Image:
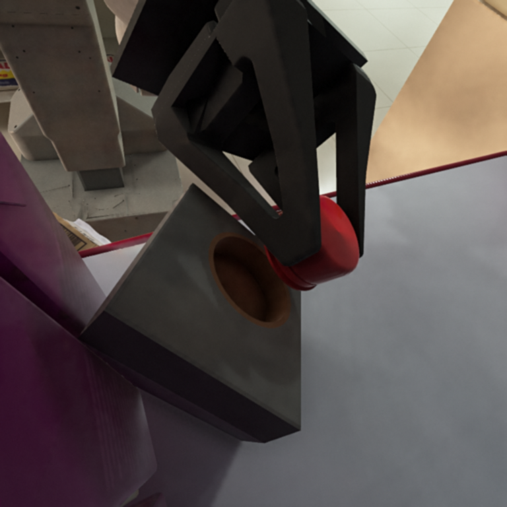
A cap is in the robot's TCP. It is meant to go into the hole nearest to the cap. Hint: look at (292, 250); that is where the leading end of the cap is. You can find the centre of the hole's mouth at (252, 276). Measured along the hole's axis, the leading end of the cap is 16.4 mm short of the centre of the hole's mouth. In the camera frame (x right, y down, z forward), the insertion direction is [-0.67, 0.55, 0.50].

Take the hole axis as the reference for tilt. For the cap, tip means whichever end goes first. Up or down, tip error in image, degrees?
Up 10°
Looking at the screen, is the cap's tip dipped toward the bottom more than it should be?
No
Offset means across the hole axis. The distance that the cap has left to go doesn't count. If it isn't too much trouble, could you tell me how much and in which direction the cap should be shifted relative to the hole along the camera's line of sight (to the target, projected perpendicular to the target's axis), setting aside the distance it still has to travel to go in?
8.2 mm toward the camera
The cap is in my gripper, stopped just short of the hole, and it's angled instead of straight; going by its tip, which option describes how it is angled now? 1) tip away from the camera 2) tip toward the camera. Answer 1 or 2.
1
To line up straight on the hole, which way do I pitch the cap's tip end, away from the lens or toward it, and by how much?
Toward the lens, 11°
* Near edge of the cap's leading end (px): (269, 265)
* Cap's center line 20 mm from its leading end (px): (335, 231)
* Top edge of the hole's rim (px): (223, 237)
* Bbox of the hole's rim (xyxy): [213, 236, 287, 322]
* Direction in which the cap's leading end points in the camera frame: [-0.68, 0.34, 0.65]
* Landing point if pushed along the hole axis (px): (263, 272)
